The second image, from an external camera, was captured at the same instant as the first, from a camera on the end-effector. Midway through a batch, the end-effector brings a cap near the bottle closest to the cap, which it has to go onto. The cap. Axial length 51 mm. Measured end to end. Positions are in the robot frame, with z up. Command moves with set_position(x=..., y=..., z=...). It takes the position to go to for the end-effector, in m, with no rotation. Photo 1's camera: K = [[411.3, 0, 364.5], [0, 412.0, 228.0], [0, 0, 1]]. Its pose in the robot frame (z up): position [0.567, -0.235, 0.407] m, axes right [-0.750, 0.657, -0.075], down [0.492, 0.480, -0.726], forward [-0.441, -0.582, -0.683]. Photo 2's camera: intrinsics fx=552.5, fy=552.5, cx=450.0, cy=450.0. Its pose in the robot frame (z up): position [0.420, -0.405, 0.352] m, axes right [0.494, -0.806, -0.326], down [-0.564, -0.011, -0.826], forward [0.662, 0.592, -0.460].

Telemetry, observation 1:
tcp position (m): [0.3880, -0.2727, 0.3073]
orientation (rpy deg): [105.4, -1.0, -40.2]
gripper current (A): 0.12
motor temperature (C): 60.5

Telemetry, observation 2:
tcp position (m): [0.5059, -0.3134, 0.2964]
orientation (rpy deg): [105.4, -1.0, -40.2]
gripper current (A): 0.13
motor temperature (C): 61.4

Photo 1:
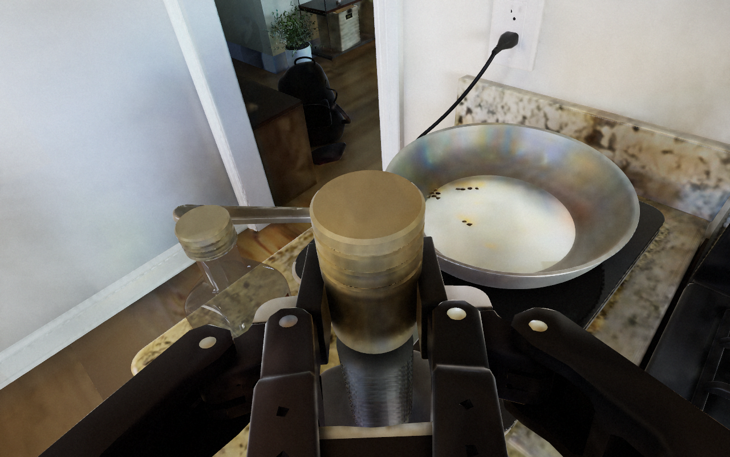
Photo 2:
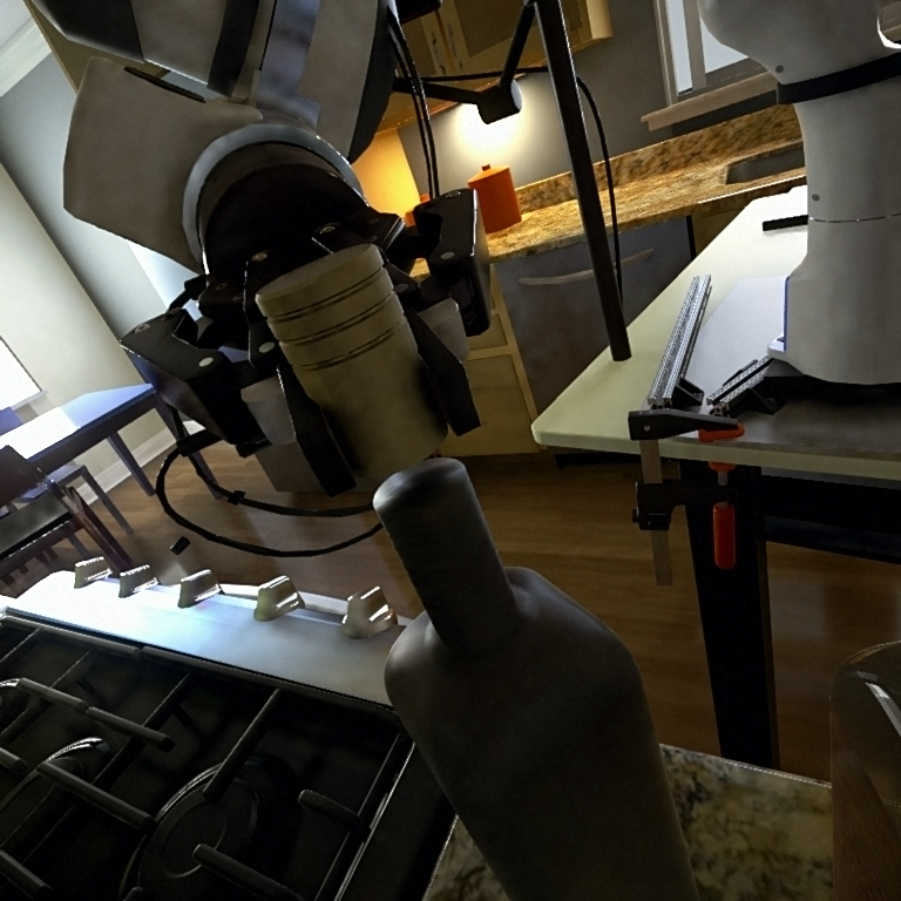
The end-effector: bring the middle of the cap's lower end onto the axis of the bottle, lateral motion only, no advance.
set_position(x=0.5068, y=-0.3136, z=0.2964)
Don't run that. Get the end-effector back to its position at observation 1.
set_position(x=0.3880, y=-0.2727, z=0.3073)
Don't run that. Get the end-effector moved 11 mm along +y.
set_position(x=0.5059, y=-0.3024, z=0.2964)
